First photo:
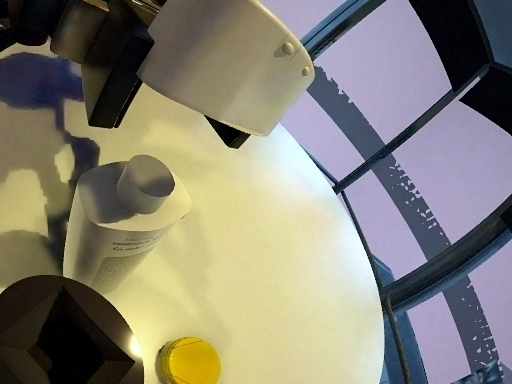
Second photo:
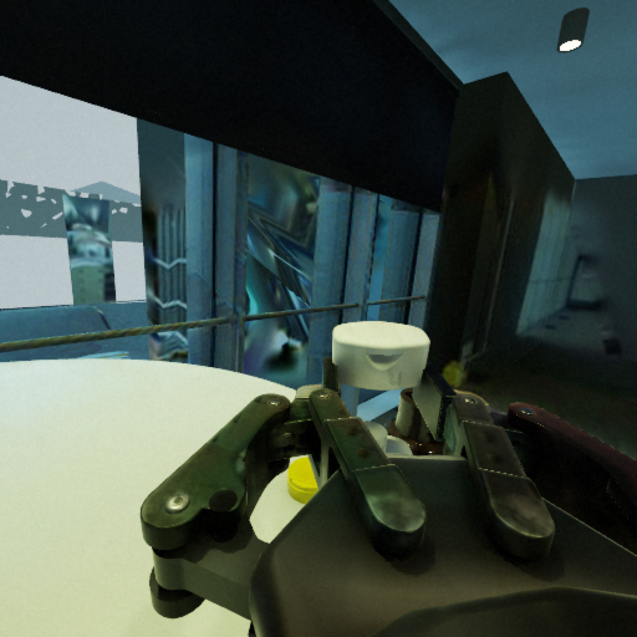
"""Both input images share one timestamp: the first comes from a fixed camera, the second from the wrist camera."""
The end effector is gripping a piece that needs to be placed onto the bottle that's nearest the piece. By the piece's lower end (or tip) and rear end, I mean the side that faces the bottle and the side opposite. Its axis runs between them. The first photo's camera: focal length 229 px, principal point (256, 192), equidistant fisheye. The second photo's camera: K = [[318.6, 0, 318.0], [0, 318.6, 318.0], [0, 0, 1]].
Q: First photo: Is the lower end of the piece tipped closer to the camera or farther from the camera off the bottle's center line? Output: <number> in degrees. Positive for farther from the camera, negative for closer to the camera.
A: -9
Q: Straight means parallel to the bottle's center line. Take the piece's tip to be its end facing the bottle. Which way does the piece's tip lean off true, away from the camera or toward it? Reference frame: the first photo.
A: Toward
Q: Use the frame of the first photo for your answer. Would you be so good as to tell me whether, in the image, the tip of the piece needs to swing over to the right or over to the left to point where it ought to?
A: It needs to swing 6° over to the left.
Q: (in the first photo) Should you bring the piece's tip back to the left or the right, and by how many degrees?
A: The left, 6°
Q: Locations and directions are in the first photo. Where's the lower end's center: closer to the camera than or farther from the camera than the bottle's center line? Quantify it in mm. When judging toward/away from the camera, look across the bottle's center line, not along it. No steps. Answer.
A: 0.4 mm closer
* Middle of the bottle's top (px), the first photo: (151, 174)
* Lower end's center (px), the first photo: (209, 100)
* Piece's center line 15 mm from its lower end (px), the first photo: (243, 53)
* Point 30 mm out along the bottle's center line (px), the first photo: (204, 104)
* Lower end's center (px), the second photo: (376, 373)
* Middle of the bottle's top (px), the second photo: (370, 429)
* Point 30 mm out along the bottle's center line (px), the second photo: (375, 377)
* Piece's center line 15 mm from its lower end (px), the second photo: (378, 347)
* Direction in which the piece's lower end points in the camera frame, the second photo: [-0.02, 0.92, 0.38]
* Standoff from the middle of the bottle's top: 32.0 mm
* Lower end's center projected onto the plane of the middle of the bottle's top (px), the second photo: (370, 429)
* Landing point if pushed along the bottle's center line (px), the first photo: (152, 175)
